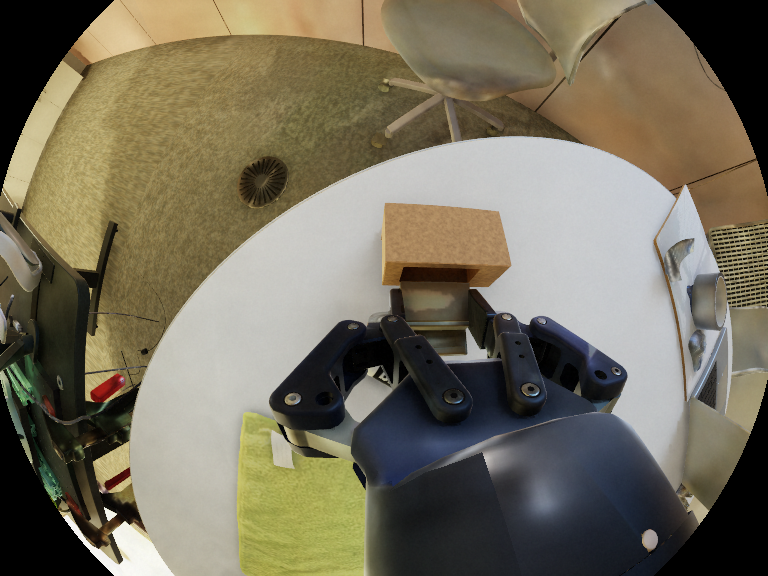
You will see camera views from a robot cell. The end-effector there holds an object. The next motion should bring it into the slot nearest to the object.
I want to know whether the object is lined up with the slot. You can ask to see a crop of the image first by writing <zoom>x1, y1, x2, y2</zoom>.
<zoom>340, 240, 500, 400</zoom>
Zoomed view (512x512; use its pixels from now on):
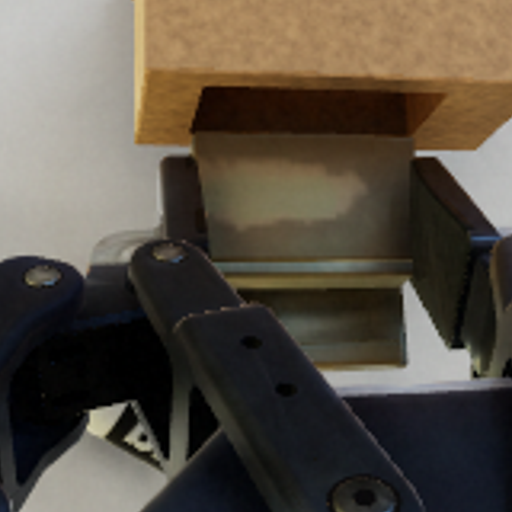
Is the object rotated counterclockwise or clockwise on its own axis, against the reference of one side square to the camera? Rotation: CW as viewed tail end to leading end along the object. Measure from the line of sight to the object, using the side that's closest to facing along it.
clockwise
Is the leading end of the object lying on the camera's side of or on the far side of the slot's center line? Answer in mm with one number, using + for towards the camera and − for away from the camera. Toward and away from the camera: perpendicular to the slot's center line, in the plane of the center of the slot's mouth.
-9.4
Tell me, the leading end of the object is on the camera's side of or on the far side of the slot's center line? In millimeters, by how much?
far side, 9.4 mm
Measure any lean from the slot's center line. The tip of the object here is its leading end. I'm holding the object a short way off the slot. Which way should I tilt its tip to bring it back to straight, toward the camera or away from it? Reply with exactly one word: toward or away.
toward
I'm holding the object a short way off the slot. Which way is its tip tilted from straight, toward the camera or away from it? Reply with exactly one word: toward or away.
away
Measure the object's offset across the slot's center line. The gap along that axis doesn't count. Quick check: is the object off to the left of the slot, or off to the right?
It's off to the left.
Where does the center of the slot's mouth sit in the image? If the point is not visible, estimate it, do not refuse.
(316, 114)
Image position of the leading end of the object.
(296, 150)
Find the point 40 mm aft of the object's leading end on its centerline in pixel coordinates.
(309, 352)
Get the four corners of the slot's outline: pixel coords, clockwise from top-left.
(203, 85), (449, 93), (409, 138), (188, 134)
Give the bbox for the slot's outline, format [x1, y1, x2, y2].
[188, 85, 449, 138]
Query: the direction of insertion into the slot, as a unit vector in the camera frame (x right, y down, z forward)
[-0.01, -0.93, 0.36]
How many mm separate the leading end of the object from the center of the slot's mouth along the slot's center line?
3.5 mm
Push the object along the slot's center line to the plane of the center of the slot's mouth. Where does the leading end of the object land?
(295, 134)
